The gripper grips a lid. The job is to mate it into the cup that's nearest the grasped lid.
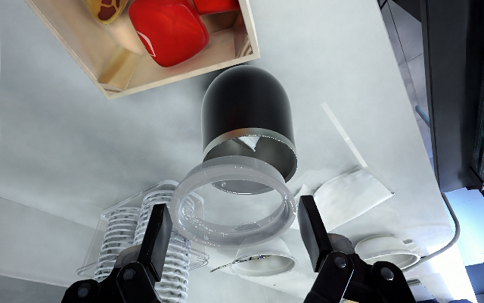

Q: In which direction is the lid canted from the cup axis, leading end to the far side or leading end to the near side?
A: far side
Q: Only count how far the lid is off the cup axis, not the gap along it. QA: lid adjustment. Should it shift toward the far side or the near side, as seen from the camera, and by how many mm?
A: Far side, 17.2 mm
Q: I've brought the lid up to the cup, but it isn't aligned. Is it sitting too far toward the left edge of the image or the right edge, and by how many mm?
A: The left edge, 12.4 mm
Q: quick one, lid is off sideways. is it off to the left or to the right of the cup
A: to the left
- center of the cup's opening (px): (249,169)
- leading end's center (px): (234,195)
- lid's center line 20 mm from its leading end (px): (235,220)
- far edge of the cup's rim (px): (250,194)
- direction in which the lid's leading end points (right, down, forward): [-0.04, -0.64, 0.77]
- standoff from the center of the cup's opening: 35.2 mm
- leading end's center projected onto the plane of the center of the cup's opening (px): (233,156)
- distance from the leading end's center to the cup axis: 21.2 mm
